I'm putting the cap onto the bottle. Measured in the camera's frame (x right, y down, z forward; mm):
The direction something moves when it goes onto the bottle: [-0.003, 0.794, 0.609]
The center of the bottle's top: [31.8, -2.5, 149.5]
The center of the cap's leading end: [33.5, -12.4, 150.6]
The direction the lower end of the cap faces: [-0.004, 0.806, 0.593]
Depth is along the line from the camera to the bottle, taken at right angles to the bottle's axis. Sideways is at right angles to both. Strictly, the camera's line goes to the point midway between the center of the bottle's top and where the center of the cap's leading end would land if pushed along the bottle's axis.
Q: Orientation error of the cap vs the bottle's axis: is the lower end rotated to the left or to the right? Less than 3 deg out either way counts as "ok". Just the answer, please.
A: ok

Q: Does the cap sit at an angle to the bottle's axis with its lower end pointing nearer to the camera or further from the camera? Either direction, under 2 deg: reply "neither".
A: neither

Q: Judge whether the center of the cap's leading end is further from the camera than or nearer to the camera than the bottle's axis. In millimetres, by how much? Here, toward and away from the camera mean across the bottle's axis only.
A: further, 7.1 mm
